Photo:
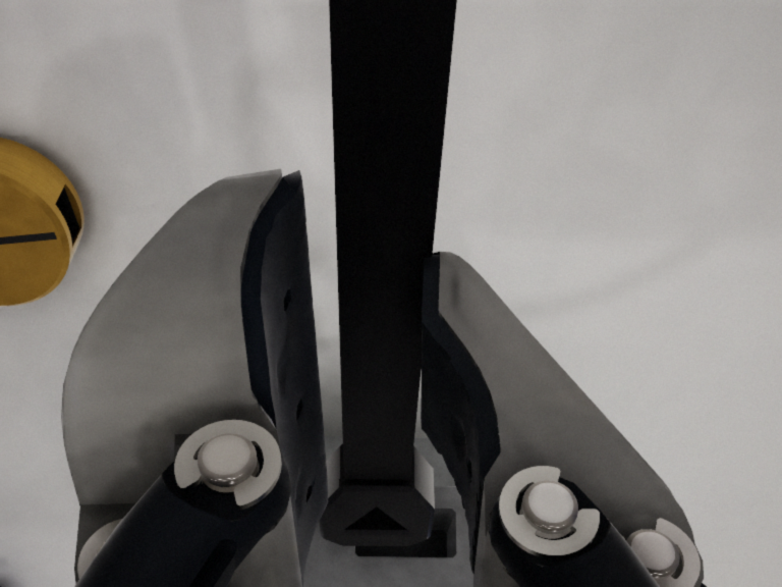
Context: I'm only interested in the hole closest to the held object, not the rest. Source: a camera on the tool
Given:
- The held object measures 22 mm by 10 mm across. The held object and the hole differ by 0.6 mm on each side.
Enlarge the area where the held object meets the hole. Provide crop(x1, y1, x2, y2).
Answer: crop(210, 227, 570, 587)
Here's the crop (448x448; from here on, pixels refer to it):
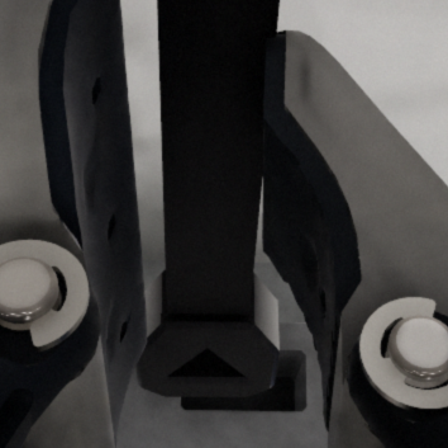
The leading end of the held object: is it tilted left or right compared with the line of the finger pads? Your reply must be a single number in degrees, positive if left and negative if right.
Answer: 1
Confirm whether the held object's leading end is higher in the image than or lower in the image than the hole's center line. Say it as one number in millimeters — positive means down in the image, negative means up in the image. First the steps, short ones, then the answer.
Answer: Leading end at (205,369), hole at (243,379)
Gap along the axis ≈ 22.4 mm
Pushed straight in, it lands at (203,395)
Its miss has a component of 16.3 px down in the image
Scale that way ≈ 5.54 px/mm
Offset = 16.3 / 5.54 = 2.9 mm
Final answer: 2.9
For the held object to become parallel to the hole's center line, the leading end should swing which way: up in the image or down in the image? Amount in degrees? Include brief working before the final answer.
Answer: Leading end at (205,369)
50 mm back along its center line: (210,215)
If it were straight, that would be at (213,286)
The difference has a component of 73.5 px up in the image
At about 7.49 px/mm, that's 73.5 / 7.49 = 9.8 mm
Its back end leans asin(9.8 / 50) = 11° that way, so its leading end points down in the image
Final answer: up, 11 degrees
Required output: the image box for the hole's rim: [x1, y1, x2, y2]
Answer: [179, 348, 306, 411]
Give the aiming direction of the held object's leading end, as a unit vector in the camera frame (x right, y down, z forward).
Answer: [-0.03, 0.60, 0.80]
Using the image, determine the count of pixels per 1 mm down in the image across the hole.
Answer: 5.5
